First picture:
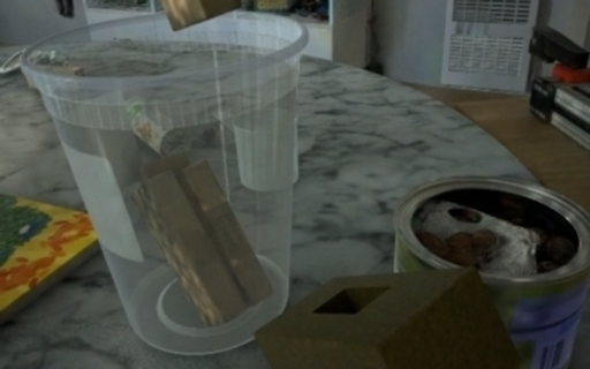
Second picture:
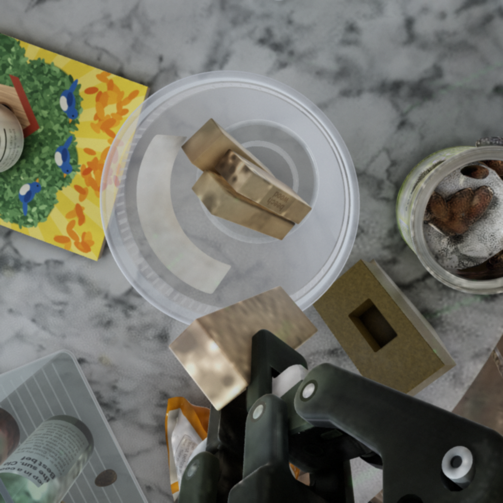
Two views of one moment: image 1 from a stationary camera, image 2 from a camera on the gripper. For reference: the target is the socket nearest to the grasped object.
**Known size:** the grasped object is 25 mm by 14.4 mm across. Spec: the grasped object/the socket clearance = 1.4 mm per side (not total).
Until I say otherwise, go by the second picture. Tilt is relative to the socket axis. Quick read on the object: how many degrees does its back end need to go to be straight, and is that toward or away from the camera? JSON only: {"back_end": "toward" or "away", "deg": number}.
{"back_end": "away", "deg": 11}
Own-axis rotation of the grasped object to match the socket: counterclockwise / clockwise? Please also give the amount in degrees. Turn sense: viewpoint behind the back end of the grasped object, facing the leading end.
1° clockwise
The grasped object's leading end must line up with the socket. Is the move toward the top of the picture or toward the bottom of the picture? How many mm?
3 mm up
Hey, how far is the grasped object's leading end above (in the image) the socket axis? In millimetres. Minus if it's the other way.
-3
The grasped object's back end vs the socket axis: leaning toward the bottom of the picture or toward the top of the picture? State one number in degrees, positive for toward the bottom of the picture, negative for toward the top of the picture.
13
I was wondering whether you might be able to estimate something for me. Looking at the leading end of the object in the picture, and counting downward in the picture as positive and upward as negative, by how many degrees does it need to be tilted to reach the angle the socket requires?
+13°
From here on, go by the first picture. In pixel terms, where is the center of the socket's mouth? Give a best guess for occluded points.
[349, 300]
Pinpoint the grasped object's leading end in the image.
[207, 20]
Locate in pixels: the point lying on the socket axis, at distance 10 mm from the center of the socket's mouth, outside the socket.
[336, 274]
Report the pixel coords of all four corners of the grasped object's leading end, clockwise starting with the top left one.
[172, 32], [206, 19], [244, 6], [207, 20]
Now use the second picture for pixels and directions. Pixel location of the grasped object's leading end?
[287, 317]
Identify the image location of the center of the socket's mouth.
[372, 325]
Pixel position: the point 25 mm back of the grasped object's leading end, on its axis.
[266, 330]
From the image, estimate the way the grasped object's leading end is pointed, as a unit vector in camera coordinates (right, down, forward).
[0.39, -0.08, 0.92]
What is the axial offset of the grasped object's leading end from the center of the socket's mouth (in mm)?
105
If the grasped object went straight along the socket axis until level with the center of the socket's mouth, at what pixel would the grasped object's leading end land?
[371, 329]
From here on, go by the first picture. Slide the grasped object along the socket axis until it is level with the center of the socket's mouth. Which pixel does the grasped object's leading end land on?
[349, 302]
